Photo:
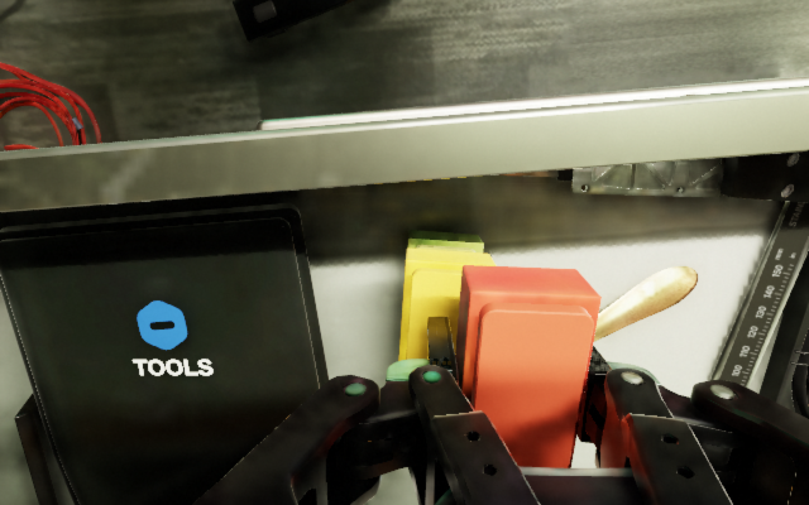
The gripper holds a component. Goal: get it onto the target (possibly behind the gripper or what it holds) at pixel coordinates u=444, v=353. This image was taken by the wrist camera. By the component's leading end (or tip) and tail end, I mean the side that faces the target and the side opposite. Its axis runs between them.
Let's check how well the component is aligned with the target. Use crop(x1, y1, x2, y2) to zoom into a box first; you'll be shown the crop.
crop(330, 120, 710, 500)
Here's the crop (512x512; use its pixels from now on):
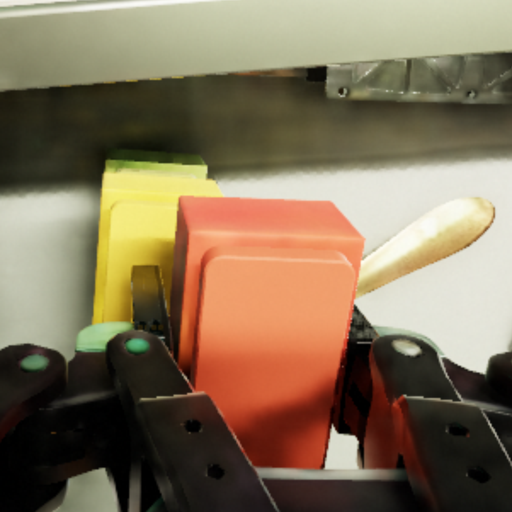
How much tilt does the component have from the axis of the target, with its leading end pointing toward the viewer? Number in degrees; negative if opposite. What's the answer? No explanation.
6
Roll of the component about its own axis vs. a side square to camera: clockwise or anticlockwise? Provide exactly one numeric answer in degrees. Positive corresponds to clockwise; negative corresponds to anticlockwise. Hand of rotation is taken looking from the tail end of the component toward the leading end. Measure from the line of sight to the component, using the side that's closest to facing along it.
22
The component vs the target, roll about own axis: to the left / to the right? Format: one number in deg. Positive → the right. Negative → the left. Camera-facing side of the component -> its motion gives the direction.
-2
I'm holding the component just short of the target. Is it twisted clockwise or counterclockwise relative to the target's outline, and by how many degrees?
Counterclockwise, 2 degrees.
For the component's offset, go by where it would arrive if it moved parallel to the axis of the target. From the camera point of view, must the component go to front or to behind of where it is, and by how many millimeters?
To behind, 3.2 mm
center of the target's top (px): [154, 314]
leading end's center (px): [239, 331]
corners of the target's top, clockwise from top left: [109, 201], [218, 209], [195, 418], [94, 410]
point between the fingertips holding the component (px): [224, 298]
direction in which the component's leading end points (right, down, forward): [0.02, -0.33, 0.95]
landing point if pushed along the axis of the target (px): [223, 288]
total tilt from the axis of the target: 6 deg
